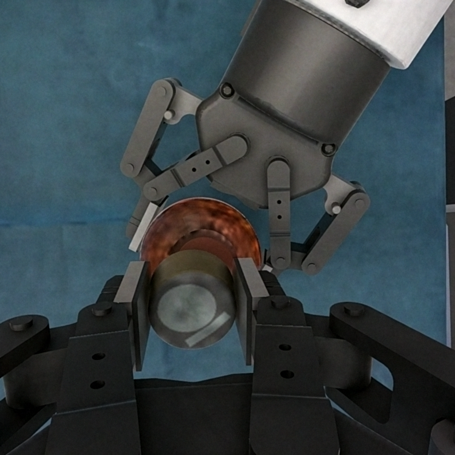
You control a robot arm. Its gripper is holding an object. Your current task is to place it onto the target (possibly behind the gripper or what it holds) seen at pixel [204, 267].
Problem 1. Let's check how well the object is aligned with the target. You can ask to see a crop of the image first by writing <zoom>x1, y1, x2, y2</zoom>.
<zoom>100, 190, 270, 360</zoom>
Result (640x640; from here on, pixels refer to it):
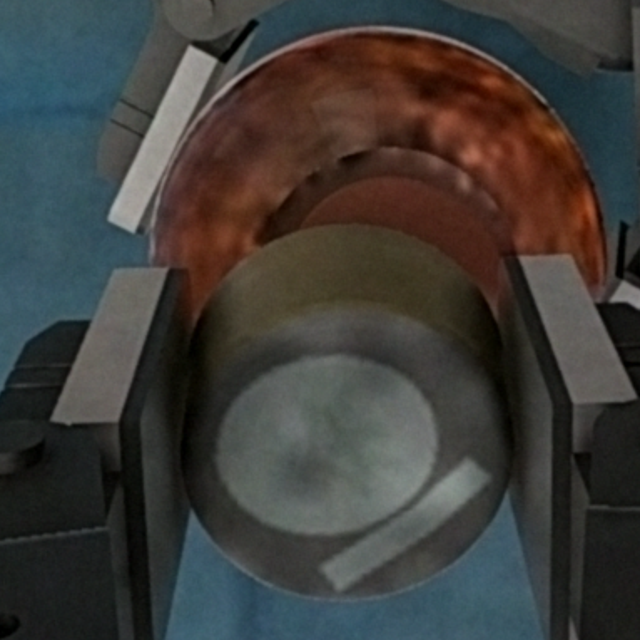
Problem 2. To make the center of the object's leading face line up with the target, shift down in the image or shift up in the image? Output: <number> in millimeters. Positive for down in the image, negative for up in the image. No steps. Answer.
-5.6
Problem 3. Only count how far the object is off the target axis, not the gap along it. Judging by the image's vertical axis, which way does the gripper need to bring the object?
Up
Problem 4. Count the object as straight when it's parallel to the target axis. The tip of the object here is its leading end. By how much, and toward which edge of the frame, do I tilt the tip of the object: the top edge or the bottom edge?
18° toward the bottom edge
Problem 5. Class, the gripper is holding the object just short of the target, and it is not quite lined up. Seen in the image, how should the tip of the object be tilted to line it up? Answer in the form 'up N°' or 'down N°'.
down 18°
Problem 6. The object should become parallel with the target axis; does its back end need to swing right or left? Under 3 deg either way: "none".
none
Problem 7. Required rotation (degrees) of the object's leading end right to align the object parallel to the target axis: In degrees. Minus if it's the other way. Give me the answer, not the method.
0
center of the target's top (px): (393, 291)
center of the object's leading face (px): (346, 371)
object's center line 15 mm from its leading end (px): (349, 445)
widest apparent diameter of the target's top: 226 px
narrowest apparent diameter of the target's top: 220 px
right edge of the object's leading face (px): (503, 368)
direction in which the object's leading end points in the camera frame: [-0.09, -0.31, 0.95]
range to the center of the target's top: 18.1 cm
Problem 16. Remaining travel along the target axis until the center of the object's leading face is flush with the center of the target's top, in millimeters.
Can't tell exactly when looking along the axis: about 16 to 36 mm. A side view would help.
